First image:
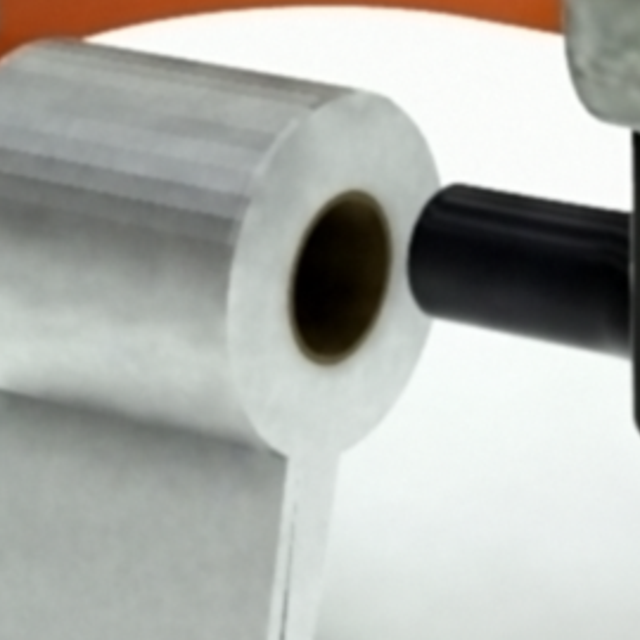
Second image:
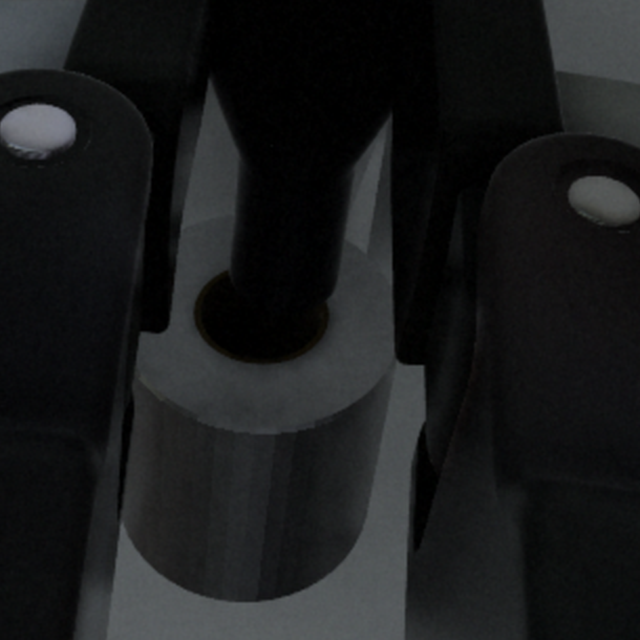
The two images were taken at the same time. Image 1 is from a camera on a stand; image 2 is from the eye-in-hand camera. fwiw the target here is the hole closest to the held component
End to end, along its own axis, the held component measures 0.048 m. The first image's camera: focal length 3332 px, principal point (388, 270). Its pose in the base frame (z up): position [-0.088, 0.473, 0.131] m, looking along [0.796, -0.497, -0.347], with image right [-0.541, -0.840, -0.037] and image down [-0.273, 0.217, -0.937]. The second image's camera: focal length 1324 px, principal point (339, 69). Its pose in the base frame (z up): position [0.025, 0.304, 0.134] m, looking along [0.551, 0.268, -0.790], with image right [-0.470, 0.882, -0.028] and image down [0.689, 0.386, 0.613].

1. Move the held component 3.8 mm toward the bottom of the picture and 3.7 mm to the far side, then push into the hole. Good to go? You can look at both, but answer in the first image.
Yes. It's already straight, so go ahead.
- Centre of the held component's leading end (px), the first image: (444, 250)
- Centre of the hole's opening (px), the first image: (341, 278)
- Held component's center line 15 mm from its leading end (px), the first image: (610, 282)
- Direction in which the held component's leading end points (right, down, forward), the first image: [-0.81, -0.16, 0.56]
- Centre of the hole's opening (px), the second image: (261, 311)
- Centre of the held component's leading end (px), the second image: (283, 274)
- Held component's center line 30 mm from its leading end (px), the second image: (313, 31)
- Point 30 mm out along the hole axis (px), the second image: (282, 94)
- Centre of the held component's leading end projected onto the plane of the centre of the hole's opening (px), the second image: (275, 349)
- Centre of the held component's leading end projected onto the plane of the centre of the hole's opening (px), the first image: (325, 226)
